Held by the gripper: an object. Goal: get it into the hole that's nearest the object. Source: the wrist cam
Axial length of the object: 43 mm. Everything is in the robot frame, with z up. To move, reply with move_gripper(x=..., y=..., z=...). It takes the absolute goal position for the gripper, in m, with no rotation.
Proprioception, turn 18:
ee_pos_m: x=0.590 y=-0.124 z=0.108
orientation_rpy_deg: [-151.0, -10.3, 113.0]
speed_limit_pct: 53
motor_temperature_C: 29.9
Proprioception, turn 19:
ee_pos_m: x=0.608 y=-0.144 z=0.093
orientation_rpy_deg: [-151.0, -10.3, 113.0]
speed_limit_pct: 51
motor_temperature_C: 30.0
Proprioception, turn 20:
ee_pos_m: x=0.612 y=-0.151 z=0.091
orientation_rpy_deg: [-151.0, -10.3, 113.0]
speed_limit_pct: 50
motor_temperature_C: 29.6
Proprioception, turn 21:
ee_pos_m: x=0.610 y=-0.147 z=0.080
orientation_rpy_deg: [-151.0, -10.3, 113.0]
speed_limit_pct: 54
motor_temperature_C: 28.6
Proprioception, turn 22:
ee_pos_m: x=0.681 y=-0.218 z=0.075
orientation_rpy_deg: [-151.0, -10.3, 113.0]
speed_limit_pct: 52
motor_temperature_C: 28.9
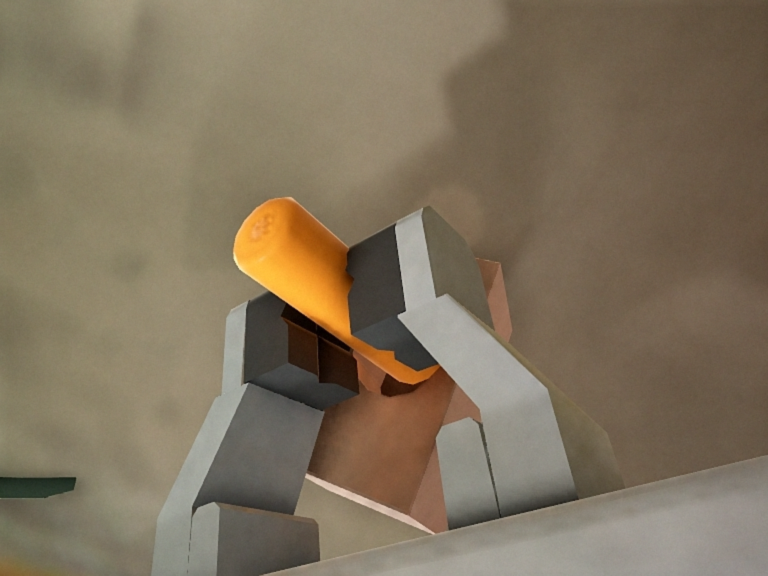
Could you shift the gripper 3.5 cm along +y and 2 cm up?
move_gripper(x=0.681, y=-0.183, z=0.095)
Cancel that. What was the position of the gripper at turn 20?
x=0.612 y=-0.151 z=0.091
